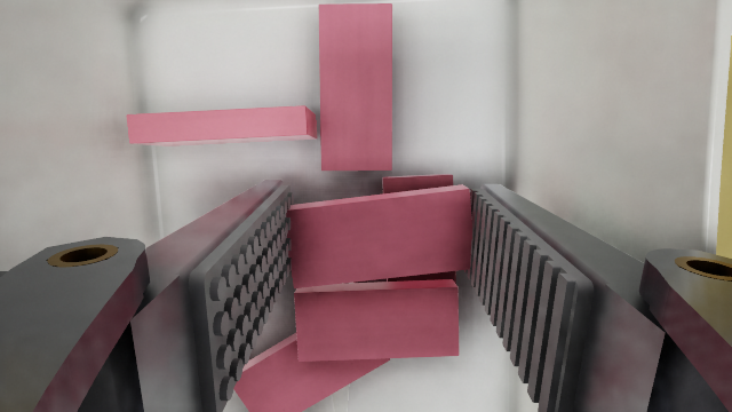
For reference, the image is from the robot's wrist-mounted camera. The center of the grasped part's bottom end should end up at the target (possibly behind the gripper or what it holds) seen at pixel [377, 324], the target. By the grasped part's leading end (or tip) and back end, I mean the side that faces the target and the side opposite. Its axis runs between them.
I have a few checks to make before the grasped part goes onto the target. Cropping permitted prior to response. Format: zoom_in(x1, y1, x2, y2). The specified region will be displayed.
zoom_in(140, 22, 530, 412)
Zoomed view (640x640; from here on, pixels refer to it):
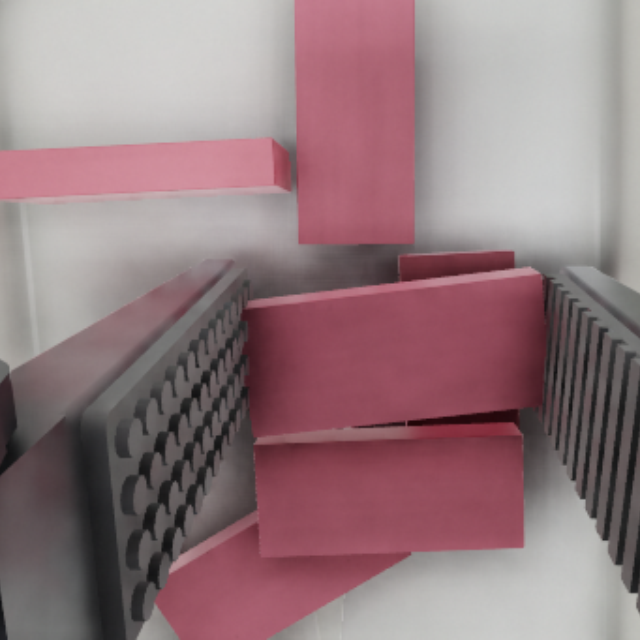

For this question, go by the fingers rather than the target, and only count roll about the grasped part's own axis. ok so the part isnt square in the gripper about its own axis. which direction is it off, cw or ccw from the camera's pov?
ccw
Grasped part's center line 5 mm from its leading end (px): (393, 354)
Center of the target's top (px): (389, 497)
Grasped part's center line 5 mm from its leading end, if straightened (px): (393, 351)
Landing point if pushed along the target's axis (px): (392, 341)
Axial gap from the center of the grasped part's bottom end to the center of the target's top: 3.8 mm

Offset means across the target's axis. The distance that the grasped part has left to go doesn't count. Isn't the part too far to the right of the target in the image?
Yes

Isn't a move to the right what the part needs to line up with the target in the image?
No

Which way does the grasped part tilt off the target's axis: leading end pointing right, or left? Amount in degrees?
Right, 1°

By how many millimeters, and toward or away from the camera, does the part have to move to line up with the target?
26.5 mm away from the camera.

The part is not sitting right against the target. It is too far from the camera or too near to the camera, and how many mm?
Too near to the camera, by 26.5 mm.
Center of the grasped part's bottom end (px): (392, 345)
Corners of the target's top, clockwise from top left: (251, 443), (524, 433), (526, 550), (258, 559)
